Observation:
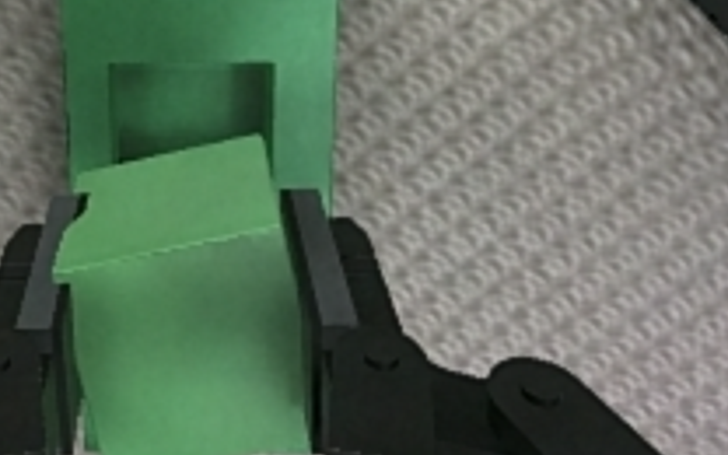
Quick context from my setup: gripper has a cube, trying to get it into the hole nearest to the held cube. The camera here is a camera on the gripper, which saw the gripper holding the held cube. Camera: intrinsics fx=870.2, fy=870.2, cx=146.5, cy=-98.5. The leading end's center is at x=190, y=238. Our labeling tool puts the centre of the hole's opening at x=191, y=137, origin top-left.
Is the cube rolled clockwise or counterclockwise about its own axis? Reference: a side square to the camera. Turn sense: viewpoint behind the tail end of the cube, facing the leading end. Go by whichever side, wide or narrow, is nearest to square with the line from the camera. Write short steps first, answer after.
Across its leading end, its midline runs from x=100, y=258 to x=282, y=219
Square to the camera, that would run from x=98, y=239 to x=284, y=238
So it's rolled about 12° counterclockwise
So: Counterclockwise

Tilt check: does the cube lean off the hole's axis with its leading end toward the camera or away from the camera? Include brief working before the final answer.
If it were straight, the cube would be seen about 36° from end-on
It's seen about 28° from end-on
Its tail end leans 36 - 28 = 8° toward the camera, so its leading end points away from the camera
So: Away

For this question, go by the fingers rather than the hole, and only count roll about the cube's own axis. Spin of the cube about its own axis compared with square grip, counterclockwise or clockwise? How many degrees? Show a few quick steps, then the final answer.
Across its leading end, its midline runs from x=100, y=258 to x=282, y=219
Square in the fingers, that would run from x=98, y=240 to x=284, y=236
So it's rolled about 11° counterclockwise
So: Counterclockwise, 11 degrees

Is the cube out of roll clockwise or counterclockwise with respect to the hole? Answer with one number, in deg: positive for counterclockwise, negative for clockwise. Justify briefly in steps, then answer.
Across its leading end, its midline runs from x=100, y=258 to x=282, y=219
Matched to the hole, that would run from x=98, y=238 to x=284, y=238
So it's rolled about 13° counterclockwise
So: 13
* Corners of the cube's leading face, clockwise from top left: x=77, y=171, x=261, y=131, x=302, y=305, x=123, y=342
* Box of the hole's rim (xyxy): [106, 61, 275, 208]
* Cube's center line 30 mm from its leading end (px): x=192, y=334
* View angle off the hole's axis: 30 degrees
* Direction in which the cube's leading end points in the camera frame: [0.04, -0.12, 0.99]
